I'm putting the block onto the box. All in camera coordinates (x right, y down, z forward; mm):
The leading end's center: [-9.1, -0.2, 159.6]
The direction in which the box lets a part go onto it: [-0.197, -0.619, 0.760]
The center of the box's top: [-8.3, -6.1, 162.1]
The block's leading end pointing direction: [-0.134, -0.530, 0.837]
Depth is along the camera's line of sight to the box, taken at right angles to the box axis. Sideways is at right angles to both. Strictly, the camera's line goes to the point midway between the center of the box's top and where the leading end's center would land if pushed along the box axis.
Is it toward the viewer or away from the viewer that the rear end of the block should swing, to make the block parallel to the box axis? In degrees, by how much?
Away, 7°

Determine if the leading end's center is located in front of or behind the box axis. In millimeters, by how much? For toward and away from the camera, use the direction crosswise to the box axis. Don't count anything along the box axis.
Behind, 3 mm

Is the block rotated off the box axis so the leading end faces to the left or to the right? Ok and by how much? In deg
Right, 2°

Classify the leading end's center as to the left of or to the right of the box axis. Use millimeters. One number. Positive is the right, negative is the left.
-2
